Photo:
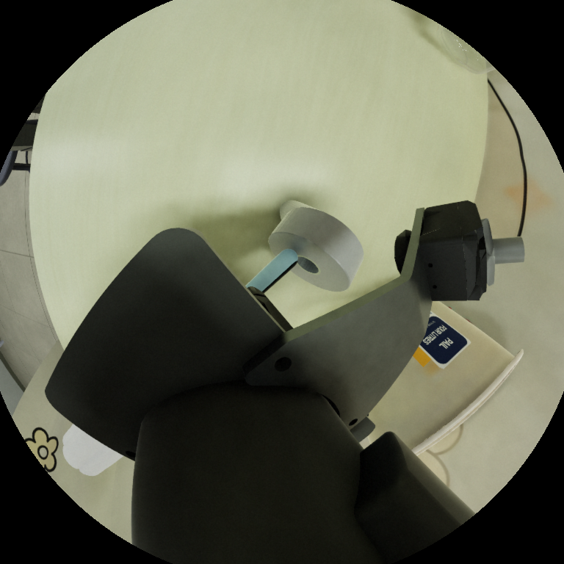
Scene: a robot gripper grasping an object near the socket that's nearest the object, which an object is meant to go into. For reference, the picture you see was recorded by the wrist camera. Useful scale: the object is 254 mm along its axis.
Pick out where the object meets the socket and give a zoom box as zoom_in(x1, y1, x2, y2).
zoom_in(240, 200, 350, 310)
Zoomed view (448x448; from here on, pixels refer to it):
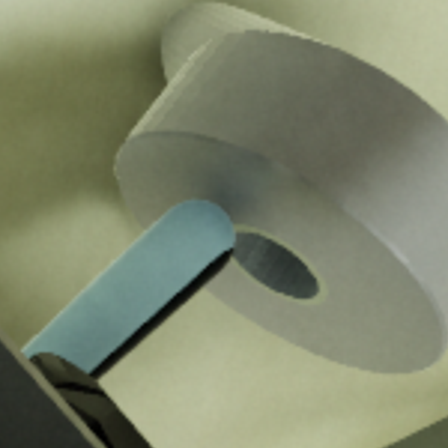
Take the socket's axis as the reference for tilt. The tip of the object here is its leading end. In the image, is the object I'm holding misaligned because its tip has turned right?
Yes
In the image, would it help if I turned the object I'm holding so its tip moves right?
No
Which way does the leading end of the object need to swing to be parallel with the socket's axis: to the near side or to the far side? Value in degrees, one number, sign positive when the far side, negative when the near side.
-2.3
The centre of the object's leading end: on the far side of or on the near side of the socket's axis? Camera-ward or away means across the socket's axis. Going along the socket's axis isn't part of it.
near side
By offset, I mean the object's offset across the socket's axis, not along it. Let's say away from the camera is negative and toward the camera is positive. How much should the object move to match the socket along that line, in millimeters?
-9.6 mm
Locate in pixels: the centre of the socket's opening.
(272, 266)
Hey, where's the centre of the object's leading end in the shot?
(222, 214)
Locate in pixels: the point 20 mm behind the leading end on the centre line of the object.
(136, 290)
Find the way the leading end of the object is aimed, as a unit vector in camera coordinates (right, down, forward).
[0.71, -0.65, 0.27]
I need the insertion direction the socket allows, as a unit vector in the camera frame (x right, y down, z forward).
[0.54, -0.80, 0.24]
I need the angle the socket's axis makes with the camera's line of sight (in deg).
68.2
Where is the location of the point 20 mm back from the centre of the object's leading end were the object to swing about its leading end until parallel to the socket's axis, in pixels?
(157, 309)
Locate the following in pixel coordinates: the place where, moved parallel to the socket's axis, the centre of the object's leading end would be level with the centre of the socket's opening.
(225, 209)
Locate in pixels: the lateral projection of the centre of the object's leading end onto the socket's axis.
(269, 271)
